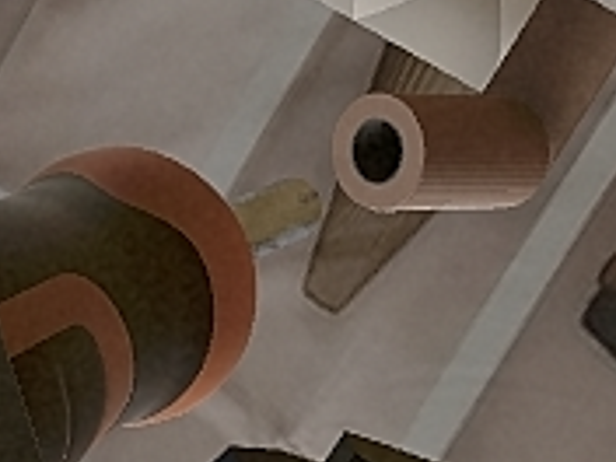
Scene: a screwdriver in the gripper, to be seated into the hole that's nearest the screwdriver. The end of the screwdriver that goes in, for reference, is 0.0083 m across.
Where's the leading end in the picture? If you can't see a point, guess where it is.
(294, 207)

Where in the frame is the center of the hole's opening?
(377, 151)

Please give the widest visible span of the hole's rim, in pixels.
63

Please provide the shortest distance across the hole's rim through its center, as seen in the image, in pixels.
49

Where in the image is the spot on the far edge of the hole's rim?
(352, 151)

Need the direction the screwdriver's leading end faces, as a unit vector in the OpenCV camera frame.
[0.44, -0.12, 0.89]

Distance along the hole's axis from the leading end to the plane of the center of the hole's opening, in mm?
21 mm

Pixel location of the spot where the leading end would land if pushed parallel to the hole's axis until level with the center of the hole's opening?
(390, 204)

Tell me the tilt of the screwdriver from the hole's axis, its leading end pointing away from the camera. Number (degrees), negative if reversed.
18

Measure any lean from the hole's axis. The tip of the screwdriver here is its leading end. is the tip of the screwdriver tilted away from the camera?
yes

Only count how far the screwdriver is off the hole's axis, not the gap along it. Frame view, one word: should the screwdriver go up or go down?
up
